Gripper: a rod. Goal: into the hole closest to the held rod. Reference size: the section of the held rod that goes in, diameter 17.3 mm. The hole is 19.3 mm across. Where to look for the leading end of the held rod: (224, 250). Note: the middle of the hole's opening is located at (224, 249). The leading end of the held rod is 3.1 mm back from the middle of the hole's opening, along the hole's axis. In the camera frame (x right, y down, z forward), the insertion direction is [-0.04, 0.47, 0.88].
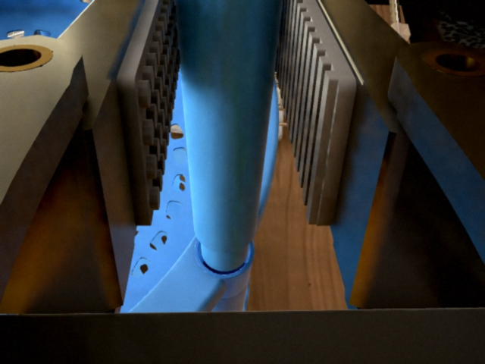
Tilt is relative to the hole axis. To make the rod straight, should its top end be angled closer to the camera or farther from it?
It should be angled closer to the camera.
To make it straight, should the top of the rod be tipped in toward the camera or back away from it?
It should be tipped 7 degrees in toward the camera.
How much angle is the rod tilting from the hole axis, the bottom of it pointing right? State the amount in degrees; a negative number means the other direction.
1
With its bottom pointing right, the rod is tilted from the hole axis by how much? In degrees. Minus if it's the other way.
1
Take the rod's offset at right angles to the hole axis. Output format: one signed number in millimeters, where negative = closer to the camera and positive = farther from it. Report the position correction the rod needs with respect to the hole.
2
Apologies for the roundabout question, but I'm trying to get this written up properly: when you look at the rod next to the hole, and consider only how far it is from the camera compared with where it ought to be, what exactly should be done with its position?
Move it farther from the camera
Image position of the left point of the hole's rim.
(198, 248)
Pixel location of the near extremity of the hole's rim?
(223, 274)
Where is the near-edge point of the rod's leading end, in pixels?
(224, 272)
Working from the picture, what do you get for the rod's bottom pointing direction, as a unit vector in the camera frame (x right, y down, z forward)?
[-0.04, 0.58, 0.81]
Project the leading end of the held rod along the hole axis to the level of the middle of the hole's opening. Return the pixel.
(224, 253)
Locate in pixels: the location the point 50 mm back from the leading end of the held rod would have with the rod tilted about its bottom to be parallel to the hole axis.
(227, 188)
